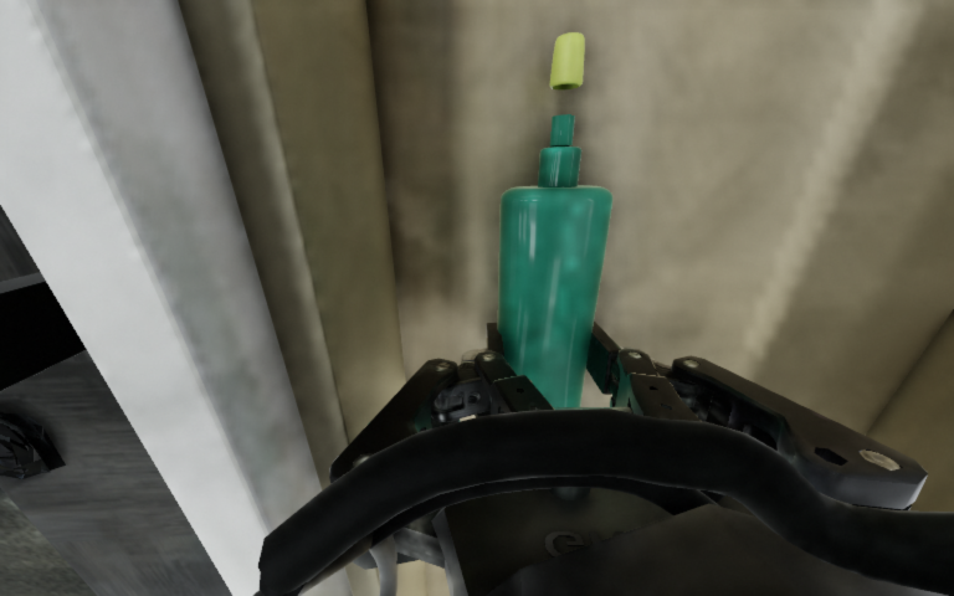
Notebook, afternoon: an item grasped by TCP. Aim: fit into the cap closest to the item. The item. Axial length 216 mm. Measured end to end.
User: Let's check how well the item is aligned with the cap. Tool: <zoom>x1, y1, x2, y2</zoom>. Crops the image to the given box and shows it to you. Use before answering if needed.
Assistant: <zoom>530, 60, 660, 190</zoom>
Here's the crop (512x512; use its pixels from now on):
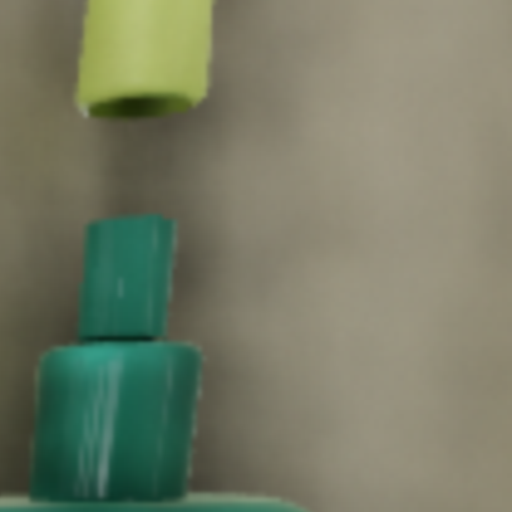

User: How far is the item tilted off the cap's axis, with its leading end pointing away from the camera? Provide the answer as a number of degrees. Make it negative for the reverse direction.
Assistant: 1.3

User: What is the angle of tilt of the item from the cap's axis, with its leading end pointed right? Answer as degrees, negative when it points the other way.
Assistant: -0.4

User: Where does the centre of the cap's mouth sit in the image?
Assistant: (139, 107)

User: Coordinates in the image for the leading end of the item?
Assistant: (130, 223)

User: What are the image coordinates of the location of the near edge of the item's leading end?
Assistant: (131, 216)

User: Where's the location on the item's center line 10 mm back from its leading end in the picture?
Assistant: (120, 338)

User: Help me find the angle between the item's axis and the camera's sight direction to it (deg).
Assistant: 82.1

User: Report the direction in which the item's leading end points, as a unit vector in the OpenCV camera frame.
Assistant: [-0.01, -0.92, -0.39]

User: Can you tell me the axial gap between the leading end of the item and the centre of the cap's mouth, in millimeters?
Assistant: 9.8

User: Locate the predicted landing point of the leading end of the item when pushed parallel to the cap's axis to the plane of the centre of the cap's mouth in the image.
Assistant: (141, 103)
